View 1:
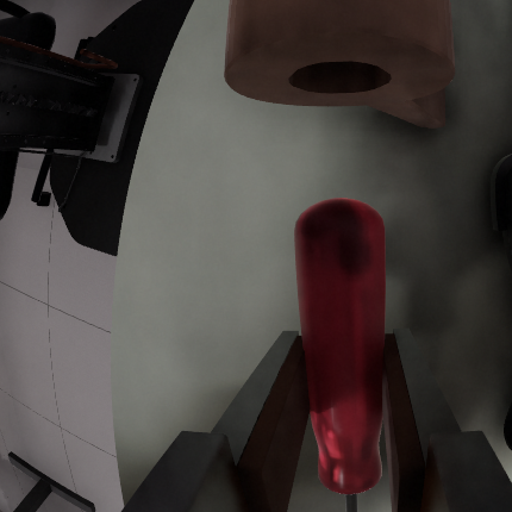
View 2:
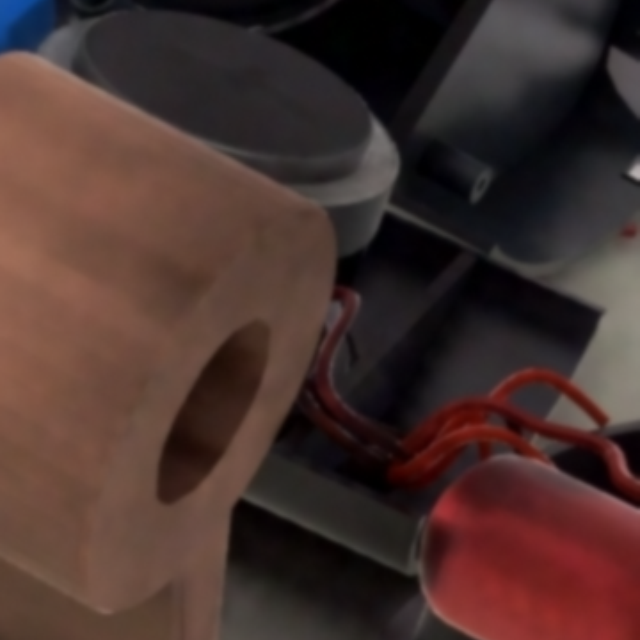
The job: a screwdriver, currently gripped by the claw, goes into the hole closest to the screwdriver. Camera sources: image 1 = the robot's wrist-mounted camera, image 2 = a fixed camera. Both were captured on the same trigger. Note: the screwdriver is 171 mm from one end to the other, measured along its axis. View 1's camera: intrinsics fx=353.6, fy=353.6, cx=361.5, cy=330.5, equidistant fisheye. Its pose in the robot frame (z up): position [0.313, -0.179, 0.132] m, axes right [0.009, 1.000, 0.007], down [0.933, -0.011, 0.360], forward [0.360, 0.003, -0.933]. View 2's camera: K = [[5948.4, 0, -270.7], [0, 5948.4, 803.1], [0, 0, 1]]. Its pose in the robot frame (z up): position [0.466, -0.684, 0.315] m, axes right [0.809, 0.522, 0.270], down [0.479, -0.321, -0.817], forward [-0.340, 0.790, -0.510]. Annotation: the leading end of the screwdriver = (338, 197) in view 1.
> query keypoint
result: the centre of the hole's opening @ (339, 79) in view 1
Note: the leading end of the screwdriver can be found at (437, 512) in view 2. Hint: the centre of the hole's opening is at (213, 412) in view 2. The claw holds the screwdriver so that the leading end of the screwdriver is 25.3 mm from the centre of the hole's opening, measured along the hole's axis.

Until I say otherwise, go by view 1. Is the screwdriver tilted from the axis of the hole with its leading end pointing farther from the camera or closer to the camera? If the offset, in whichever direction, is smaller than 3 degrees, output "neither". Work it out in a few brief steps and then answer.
If it were straight, the screwdriver would be seen about 89° from end-on
It's seen about 89° from end-on
Its tail end leans 89 - 89 = 0°
=> neither
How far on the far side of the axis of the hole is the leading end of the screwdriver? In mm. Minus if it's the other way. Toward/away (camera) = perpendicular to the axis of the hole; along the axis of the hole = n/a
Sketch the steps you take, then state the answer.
View 1: leading end at (338, 197), hole at (339, 79)
View 2: leading end at (437, 512), hole at (213, 412)
Let g be the gap along the axis, d the offset away from view 1's camera, and s the offset to the right in view 1
s ≈ -0.4 mm
In view 1 it looks 23.0 mm out along the axis: 0.94 g + 0.34 d = 23.0
In view 2 it looks -1.9 mm across the axis (down is positive): 0.91 d - 0.4 s = -1.9
Solving: g = 25.3 mm, d = -2.3 mm
=> -2.3
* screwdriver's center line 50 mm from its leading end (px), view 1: (346, 419)
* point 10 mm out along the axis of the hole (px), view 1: (340, 124)
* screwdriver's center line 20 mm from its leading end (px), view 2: (616, 606)
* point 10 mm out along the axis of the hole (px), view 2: (298, 458)
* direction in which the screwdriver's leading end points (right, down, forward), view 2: [-0.81, -0.47, 0.34]
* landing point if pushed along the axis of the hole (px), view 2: (219, 393)
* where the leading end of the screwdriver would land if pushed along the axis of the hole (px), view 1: (337, 75)
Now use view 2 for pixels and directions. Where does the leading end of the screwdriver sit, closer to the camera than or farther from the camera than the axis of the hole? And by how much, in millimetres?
closer, 1.3 mm
